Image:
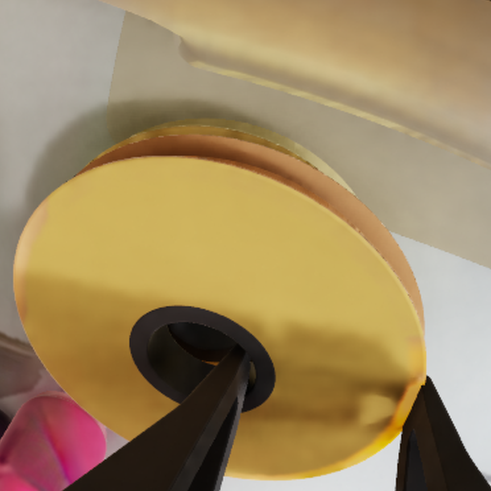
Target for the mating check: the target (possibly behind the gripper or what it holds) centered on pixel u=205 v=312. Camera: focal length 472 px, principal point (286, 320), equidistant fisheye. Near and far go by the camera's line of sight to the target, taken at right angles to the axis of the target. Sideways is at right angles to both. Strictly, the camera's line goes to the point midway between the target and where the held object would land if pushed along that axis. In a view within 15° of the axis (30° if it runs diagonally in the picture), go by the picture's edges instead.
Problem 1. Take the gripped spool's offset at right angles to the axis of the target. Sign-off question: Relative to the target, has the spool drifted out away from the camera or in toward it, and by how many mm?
In toward the camera, 6 mm

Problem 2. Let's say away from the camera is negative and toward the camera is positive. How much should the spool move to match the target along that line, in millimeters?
-6 mm

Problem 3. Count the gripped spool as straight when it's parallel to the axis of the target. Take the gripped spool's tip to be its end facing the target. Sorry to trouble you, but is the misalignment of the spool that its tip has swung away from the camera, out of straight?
No

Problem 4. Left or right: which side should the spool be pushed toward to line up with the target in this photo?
left
